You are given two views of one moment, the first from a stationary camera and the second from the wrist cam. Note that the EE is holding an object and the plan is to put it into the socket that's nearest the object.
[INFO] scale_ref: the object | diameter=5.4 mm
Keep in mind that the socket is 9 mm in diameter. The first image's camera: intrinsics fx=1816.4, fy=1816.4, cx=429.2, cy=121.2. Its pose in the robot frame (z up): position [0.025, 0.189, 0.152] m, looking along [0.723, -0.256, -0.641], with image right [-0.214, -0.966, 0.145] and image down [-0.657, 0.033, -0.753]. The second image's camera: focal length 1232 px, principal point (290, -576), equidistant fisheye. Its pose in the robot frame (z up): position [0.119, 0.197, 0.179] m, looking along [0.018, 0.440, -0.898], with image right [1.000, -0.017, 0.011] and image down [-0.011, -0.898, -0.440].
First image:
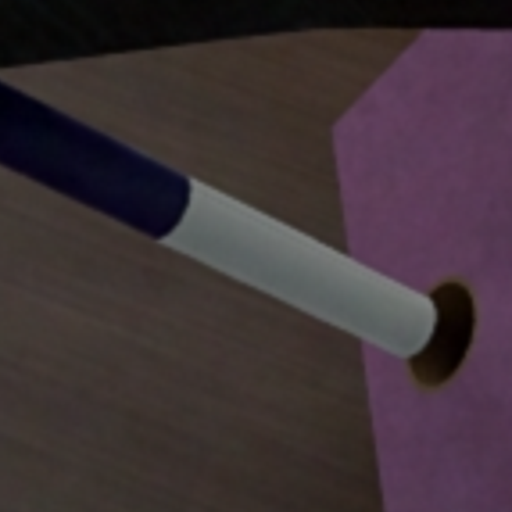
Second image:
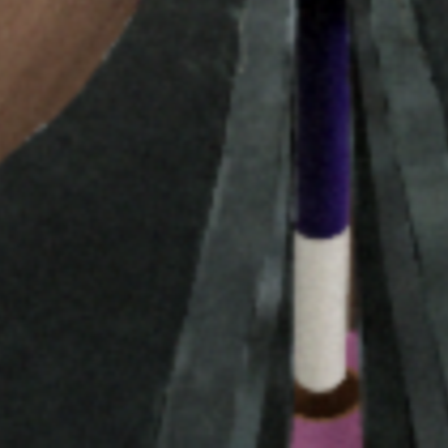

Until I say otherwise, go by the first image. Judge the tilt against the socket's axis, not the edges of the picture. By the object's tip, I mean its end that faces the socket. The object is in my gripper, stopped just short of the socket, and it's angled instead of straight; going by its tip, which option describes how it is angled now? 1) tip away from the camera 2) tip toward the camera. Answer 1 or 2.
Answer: 1
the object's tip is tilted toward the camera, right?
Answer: no
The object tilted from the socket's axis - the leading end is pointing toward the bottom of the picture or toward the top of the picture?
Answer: down
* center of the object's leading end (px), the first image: (412, 326)
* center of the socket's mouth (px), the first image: (440, 333)
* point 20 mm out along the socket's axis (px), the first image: (240, 268)
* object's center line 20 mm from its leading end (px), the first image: (229, 236)
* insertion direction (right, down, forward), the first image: [0.79, 0.32, 0.52]
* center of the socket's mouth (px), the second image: (319, 390)
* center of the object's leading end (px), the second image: (319, 372)
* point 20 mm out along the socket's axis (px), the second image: (319, 262)
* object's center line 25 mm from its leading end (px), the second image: (320, 227)
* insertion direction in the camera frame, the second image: [0.01, 1.00, 0.02]
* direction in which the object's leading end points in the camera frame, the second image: [0.01, 0.99, 0.17]
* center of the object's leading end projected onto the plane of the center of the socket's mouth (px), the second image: (319, 389)
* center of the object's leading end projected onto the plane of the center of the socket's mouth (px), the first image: (439, 335)
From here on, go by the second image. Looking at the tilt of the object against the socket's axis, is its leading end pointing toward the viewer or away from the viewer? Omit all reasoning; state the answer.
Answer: away
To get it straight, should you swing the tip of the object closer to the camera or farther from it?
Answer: closer
